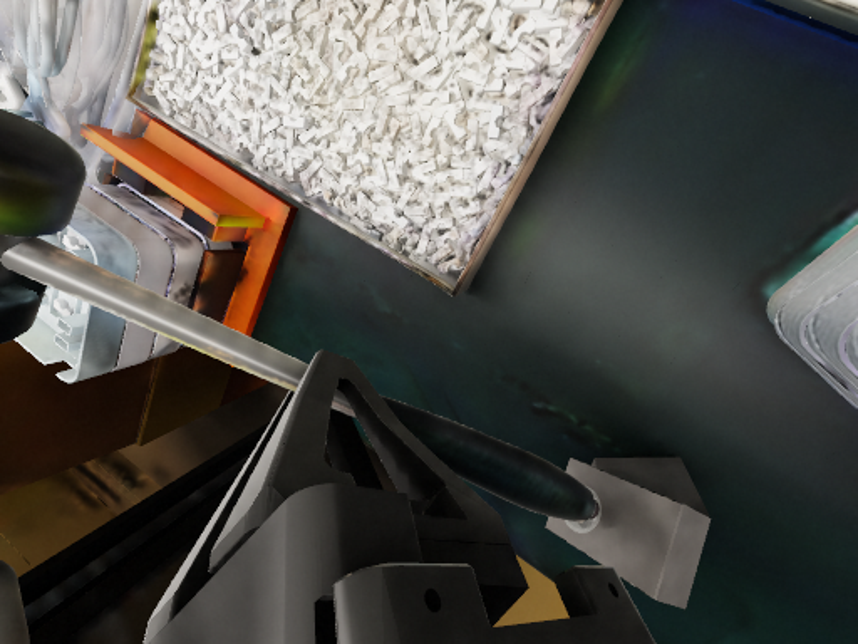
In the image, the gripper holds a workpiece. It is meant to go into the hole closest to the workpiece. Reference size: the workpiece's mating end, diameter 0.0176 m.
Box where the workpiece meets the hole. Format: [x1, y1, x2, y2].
[540, 430, 710, 600]
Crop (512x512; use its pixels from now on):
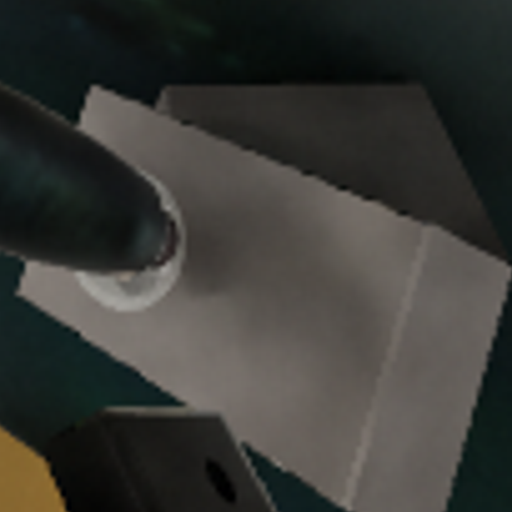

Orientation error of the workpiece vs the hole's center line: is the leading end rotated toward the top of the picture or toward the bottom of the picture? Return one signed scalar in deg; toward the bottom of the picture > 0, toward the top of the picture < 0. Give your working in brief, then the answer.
Leading end at (155, 238)
30 mm back along its center line: (45, 189)
If it were straight, that would be at (46, 191)
The difference has a component of 1.5 px toward the top of the picture
At about 6.45 px/mm, that's 1.5 / 6.45 = 0.2 mm
Its tail end leans asin(0.2 / 30) = 0° that way
Answer: 0

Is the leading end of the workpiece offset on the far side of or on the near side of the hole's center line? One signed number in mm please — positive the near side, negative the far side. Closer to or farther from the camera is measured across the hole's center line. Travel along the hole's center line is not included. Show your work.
Leading end at (155, 238), hole at (123, 236)
Gap along the axis ≈ 10.6 mm
Pushed straight in, it lands at (190, 253)
Its miss has a component of 70.6 px to the near side
Scale that way ≈ 5.21 px/mm
Offset = 70.6 / 5.21 = 13.6 mm
Answer: 13.6

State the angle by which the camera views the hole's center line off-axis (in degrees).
35

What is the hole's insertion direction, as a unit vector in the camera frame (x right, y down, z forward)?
[0.77, 0.46, 0.44]

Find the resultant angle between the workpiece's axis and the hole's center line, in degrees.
1
